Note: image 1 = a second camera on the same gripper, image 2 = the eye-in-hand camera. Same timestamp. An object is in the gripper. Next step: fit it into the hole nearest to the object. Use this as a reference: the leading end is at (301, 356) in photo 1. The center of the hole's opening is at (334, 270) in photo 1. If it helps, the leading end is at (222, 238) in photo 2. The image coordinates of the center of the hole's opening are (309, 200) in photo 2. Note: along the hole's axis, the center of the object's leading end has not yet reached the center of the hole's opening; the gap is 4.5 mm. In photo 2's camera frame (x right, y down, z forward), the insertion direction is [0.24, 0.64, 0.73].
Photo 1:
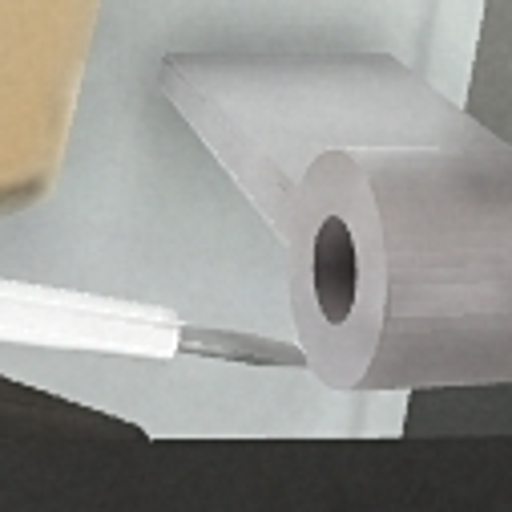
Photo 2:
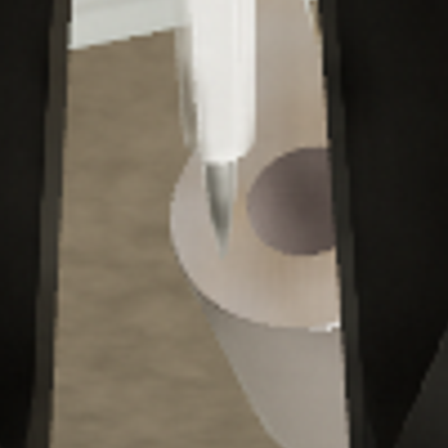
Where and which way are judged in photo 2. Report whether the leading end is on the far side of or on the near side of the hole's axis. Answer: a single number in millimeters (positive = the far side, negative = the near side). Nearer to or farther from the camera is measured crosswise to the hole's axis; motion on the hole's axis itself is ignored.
-3

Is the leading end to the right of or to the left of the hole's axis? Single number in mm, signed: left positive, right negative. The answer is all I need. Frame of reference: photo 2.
9

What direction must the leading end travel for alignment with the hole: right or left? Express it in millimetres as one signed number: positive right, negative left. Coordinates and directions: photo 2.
9

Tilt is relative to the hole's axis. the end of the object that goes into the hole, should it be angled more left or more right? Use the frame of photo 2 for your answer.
right

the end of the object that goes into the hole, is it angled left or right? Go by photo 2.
left
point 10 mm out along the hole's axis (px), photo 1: (251, 273)
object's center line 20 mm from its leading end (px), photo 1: (139, 332)
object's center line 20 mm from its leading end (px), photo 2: (217, 111)
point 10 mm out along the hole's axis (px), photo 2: (288, 142)
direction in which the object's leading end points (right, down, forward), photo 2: [0.03, 0.66, 0.75]
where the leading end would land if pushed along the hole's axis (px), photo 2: (233, 262)
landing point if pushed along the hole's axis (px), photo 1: (338, 354)
